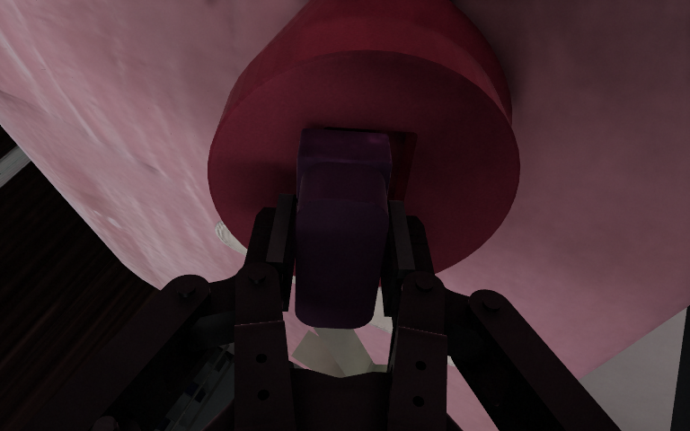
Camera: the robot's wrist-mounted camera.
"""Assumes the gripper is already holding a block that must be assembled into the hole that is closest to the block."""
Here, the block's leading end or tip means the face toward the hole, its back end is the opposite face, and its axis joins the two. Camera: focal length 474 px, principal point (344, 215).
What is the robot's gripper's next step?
Tilt the block's back end 6° away from the camera, pivoting on its leading end. Shift the block 9 mm right and 4 mm away from the camera. Then push it straight in.
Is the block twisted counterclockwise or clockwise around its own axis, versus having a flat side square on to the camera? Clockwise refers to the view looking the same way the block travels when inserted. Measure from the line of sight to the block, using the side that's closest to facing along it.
clockwise
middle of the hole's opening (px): (362, 196)
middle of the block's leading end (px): (339, 201)
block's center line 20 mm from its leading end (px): (338, 234)
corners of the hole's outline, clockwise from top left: (322, 126), (418, 132), (393, 251), (317, 247)
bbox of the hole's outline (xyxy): [317, 126, 418, 251]
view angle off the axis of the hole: 42°
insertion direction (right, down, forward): [0.01, -0.70, 0.71]
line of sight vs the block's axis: 37°
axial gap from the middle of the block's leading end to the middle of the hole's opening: 7 mm
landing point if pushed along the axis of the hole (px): (339, 188)
